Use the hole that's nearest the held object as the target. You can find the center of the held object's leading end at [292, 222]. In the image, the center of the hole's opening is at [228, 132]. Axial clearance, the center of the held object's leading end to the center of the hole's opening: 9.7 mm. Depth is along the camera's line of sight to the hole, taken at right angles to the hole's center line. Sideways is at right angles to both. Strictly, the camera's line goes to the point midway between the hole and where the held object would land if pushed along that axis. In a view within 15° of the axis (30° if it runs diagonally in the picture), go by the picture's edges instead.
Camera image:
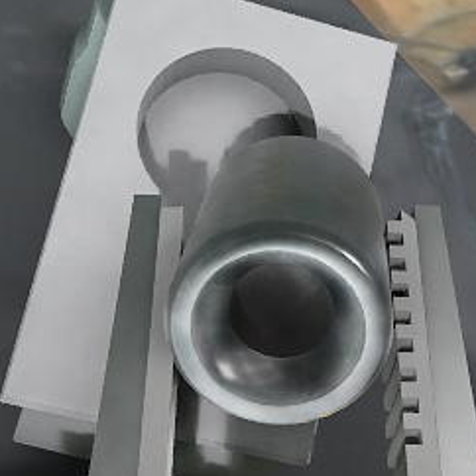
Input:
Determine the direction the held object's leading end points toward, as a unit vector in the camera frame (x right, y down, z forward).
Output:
[0.00, -0.40, 0.92]
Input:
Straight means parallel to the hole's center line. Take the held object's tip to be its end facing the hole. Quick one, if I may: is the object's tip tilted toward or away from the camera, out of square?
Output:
Away
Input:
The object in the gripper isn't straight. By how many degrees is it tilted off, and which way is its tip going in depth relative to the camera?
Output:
35°, tip away from the camera
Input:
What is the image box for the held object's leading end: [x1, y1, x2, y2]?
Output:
[202, 135, 382, 303]
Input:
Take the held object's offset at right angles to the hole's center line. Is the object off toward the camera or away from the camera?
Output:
toward the camera
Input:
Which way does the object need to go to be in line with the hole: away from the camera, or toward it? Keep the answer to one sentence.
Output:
It needs to go away from the camera.
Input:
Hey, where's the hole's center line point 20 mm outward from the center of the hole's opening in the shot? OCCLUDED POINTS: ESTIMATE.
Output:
[240, 89]
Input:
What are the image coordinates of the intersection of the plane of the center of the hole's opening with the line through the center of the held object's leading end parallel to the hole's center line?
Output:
[283, 235]
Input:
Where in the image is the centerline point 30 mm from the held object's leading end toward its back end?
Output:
[280, 313]
